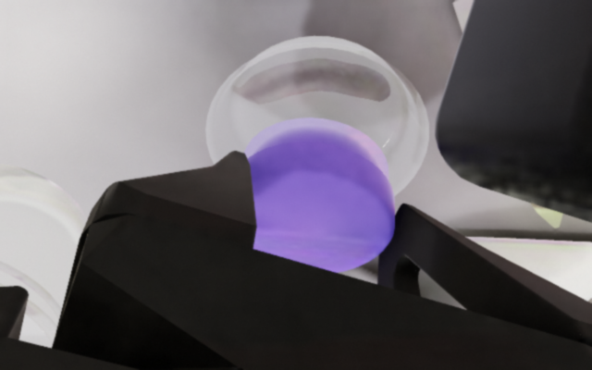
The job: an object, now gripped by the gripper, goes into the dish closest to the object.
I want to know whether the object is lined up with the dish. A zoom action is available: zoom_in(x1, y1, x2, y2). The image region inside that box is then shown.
zoom_in(90, 0, 450, 360)
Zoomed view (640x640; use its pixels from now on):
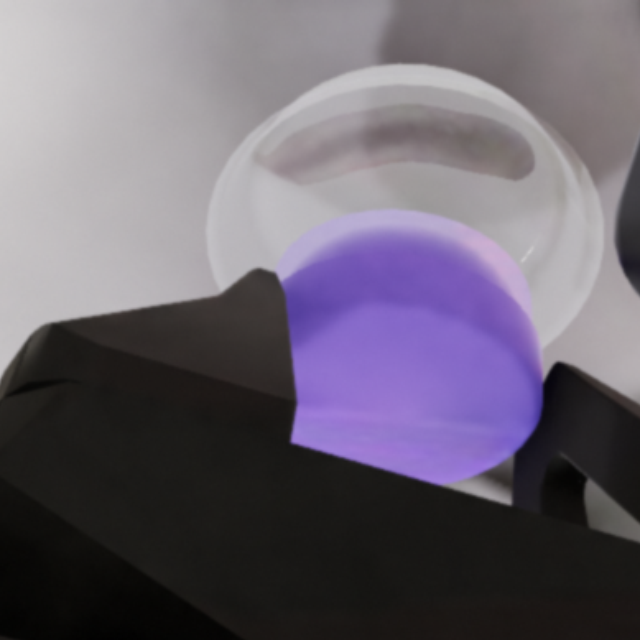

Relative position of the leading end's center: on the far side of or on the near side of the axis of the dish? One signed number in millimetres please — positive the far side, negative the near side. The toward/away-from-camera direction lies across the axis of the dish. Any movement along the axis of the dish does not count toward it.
0

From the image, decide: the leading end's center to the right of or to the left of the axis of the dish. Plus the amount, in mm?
0 mm

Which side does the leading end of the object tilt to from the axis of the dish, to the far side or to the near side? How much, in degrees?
6° to the near side

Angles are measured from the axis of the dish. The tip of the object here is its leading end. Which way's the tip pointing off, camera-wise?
Toward the camera.

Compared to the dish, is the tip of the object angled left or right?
Right.
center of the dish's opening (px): [404, 248]
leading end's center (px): [400, 305]
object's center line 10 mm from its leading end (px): [394, 357]
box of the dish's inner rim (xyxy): [219, 86, 591, 383]
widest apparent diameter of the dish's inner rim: 373 px
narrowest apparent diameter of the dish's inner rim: 296 px

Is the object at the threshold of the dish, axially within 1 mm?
no
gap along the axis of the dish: 13 mm
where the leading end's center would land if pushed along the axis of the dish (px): [401, 249]
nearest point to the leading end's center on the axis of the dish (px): [403, 305]
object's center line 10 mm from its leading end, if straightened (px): [399, 352]
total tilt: 7°
